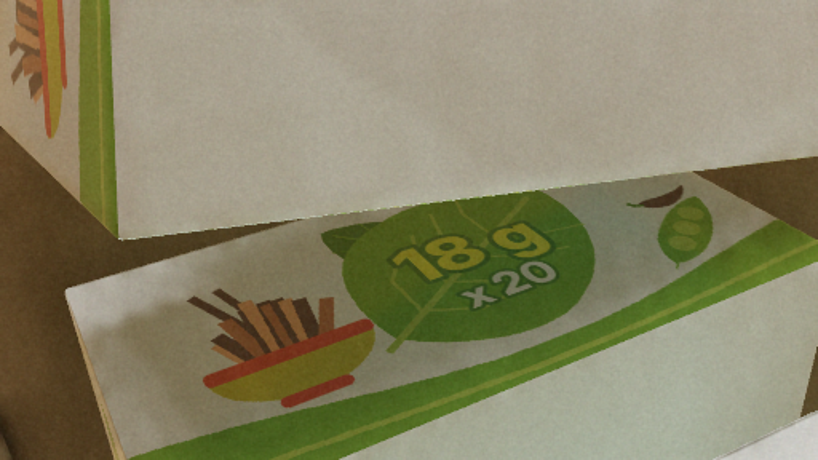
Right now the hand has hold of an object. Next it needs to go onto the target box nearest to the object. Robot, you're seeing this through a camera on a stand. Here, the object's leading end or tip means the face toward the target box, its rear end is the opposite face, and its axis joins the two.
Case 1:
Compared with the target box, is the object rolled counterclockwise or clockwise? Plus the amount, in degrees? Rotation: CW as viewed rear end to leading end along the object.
5° counterclockwise
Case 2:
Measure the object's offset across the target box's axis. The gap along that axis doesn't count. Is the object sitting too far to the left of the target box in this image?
No
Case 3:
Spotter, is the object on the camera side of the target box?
Yes
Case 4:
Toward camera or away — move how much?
7.3 mm away from the camera.
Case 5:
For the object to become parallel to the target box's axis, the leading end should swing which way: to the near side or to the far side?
Far side
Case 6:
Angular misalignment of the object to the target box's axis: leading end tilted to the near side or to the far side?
Near side
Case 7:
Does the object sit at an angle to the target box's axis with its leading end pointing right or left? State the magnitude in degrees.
6° left
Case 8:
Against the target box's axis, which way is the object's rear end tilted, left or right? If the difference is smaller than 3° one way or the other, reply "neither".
Right
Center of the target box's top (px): [450, 267]
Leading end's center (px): [458, 139]
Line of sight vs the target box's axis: 56°
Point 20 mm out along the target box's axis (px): [448, 179]
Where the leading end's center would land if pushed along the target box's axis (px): [461, 288]
